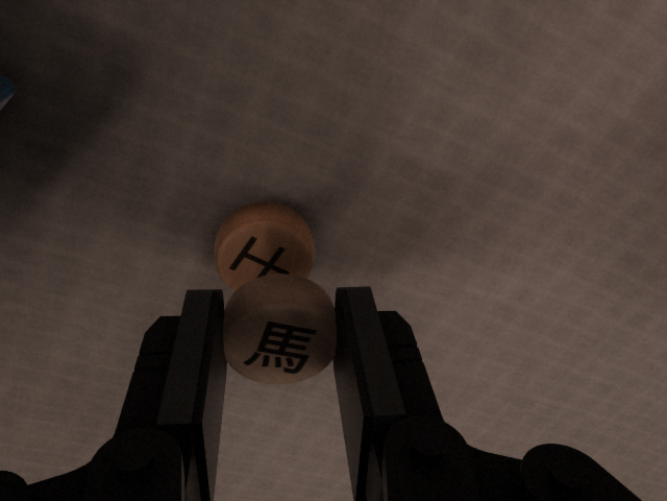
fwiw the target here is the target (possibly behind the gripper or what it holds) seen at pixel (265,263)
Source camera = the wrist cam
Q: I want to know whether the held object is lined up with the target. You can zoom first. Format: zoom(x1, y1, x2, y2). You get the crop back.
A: zoom(170, 160, 390, 380)
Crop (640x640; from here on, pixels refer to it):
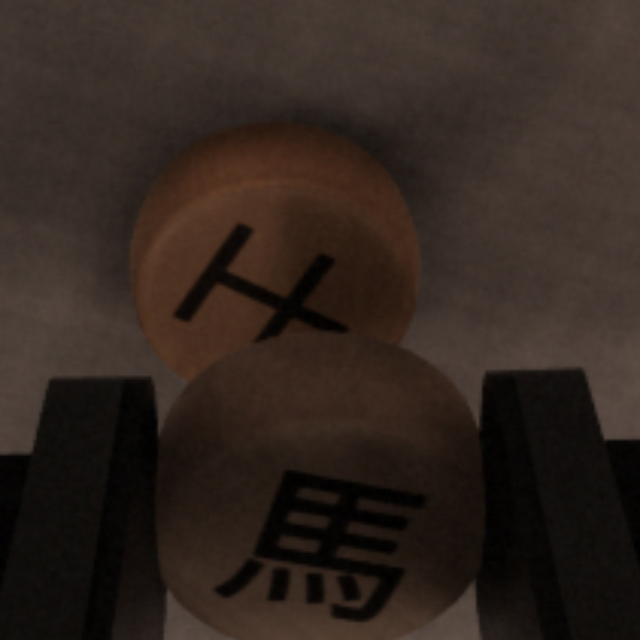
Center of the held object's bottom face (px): [320, 447]
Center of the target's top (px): [276, 302]
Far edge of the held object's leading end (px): [322, 558]
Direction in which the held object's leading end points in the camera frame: [-0.09, -0.61, 0.79]
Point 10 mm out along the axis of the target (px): [278, 377]
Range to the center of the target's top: 14.6 cm
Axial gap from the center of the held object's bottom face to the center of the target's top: 19.3 mm
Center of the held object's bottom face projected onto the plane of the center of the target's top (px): [312, 296]
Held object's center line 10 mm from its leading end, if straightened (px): [324, 541]
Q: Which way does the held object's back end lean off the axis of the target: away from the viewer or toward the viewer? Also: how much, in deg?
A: Away, 1°
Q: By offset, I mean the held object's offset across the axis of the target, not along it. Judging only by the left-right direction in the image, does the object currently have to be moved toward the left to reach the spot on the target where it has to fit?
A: Yes
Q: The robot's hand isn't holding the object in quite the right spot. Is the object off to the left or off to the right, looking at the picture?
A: It's off to the right.
